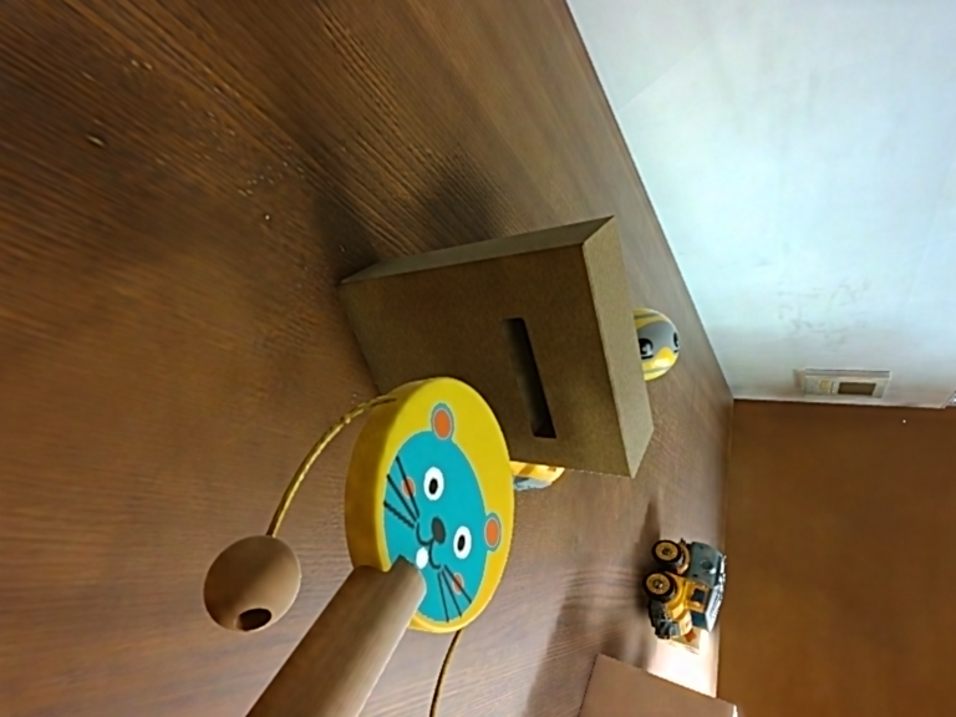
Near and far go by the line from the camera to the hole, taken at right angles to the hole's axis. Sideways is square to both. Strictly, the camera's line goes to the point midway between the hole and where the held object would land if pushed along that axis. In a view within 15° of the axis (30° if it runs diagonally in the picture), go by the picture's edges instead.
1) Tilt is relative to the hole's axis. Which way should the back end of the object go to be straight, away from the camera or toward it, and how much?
Away from the camera, 7 degrees.

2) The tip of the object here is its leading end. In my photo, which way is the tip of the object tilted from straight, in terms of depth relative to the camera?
Away from the camera

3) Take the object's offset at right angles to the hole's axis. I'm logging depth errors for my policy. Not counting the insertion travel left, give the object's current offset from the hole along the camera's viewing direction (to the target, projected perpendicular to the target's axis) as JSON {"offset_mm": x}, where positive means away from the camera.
{"offset_mm": -3}

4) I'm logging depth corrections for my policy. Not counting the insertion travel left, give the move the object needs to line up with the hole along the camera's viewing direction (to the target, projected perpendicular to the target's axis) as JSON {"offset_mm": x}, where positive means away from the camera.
{"offset_mm": 3}

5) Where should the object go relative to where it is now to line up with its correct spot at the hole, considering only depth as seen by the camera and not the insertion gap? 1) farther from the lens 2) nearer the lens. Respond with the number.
1

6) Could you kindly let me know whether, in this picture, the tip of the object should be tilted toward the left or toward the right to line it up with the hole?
The tip should be tilted toward the right.

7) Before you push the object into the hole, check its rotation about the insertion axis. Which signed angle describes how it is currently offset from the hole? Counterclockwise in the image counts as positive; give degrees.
+5°

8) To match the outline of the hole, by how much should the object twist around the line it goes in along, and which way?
Clockwise, 5°.

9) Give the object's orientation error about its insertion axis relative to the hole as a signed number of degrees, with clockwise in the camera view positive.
-5°
